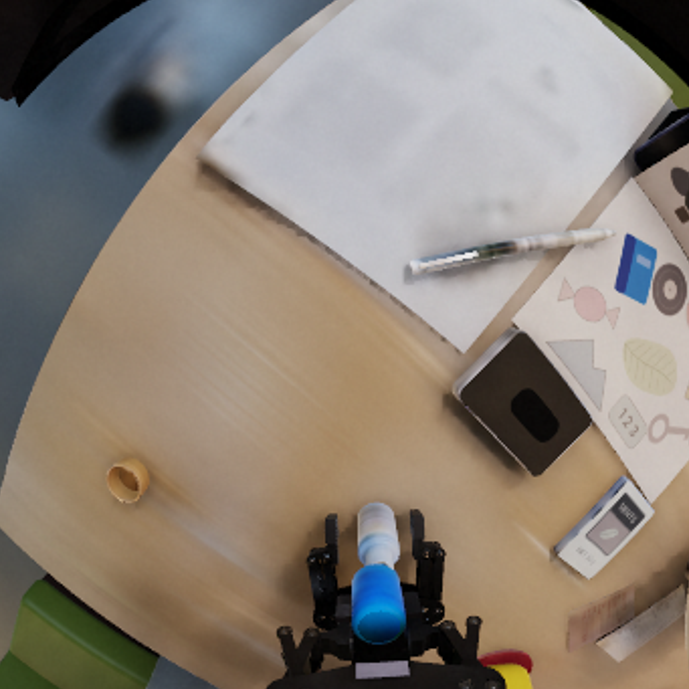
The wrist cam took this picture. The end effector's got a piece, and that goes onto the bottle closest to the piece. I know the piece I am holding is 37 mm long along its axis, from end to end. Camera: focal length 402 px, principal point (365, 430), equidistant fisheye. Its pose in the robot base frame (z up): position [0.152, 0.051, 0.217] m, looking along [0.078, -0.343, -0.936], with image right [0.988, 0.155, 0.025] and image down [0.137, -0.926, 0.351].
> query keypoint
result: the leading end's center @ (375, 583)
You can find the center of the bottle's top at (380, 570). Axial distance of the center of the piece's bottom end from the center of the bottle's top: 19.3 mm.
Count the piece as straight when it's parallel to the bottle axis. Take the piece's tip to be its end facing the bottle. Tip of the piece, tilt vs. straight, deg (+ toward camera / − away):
-8°
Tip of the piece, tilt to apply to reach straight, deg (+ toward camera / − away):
8°
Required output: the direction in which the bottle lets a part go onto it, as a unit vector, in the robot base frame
[0.00, 0.00, -1.00]
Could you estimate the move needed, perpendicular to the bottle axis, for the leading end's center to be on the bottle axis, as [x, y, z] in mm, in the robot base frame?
[4.8, -6.3, 0.0]
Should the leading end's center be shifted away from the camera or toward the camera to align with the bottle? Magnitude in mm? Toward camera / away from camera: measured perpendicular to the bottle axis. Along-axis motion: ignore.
Away, 7.2 mm
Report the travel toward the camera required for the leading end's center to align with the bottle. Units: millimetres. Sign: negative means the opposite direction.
-7.2
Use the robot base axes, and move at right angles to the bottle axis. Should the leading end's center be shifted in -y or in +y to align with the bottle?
-y
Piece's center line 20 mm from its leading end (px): (377, 605)
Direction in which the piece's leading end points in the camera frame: [-0.02, -0.21, 0.98]
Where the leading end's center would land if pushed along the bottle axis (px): (374, 561)
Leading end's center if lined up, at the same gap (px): (382, 592)
